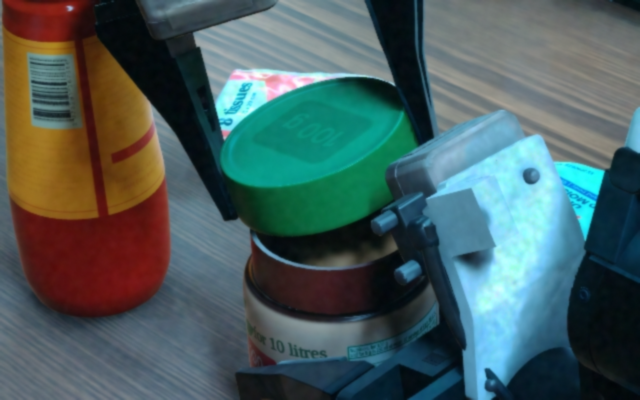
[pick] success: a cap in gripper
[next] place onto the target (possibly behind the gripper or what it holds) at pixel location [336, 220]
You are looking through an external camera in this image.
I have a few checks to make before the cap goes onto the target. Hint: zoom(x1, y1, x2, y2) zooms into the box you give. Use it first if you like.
zoom(170, 60, 510, 400)
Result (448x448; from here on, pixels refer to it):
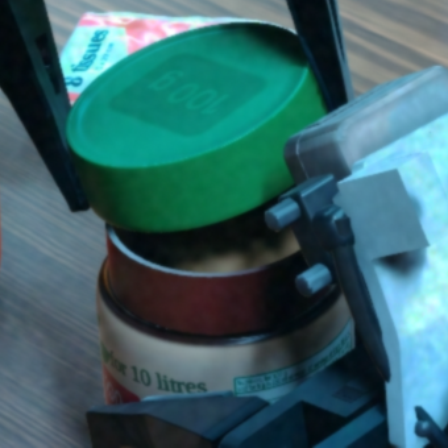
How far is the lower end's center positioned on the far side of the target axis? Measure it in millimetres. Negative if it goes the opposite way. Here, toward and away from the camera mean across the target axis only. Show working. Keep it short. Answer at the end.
Lower end at (210, 155), target at (219, 211)
Gap along the axis ≈ 10.0 mm
Pushed straight on, it lands at (212, 187)
Its miss has a component of 23.7 px away from the camera
Scale that way ≈ 2.06 px/mm
Offset = 23.7 / 2.06 = 11.5 mm
Answer: 11.5
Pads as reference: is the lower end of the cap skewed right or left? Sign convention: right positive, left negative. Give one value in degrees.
0
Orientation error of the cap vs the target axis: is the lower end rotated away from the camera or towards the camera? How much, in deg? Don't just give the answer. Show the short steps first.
Lower end at (210, 155)
10 mm back along its center line: (198, 123)
If it were straight, that would be at (208, 122)
The difference has a component of 0.2 px away from the camera
At about 1.98 px/mm, that's 0.2 / 1.98 = 0.1 mm
Its rear end leans asin(0.1 / 10) = 1° that way, so its lower end points towards the camera
Answer: towards, 1°
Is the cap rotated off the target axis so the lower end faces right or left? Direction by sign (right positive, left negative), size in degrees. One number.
15
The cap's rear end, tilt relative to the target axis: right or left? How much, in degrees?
left, 15°
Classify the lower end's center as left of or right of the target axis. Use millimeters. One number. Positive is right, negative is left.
-1.4
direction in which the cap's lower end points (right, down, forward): [0.31, 0.81, 0.50]
